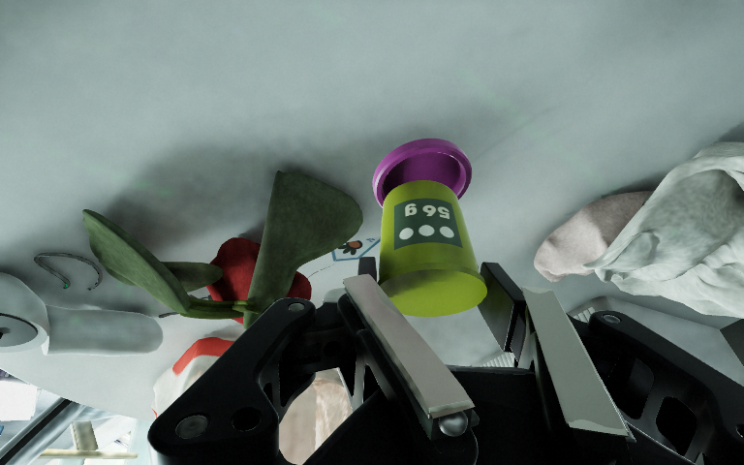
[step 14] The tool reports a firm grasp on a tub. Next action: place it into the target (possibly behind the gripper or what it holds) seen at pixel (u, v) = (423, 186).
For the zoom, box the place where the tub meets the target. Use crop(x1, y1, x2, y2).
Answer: crop(310, 70, 560, 320)
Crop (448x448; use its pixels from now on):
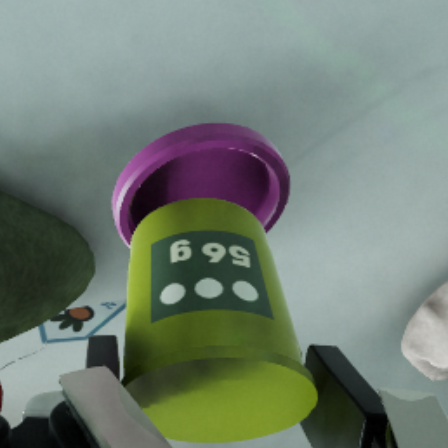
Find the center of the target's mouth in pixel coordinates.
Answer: (203, 209)
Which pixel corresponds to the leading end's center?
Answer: (197, 241)
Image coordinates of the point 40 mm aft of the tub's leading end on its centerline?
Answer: (205, 370)
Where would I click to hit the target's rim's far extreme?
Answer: (217, 255)
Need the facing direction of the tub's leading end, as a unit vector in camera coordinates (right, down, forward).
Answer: [0.02, -0.83, 0.56]
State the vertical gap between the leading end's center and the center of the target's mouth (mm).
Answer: 9 mm
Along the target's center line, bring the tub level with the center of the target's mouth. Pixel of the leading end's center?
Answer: (191, 219)
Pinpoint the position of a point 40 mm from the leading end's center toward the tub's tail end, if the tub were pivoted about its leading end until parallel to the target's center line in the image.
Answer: (233, 362)
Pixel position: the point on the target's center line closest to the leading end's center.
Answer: (210, 230)
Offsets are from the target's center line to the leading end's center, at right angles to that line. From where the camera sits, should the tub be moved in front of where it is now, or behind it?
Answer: in front
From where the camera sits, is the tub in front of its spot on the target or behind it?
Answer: behind
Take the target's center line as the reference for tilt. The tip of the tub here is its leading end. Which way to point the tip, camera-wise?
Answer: Away from the camera.
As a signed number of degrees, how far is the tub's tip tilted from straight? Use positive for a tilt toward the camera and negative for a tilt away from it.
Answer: +2°
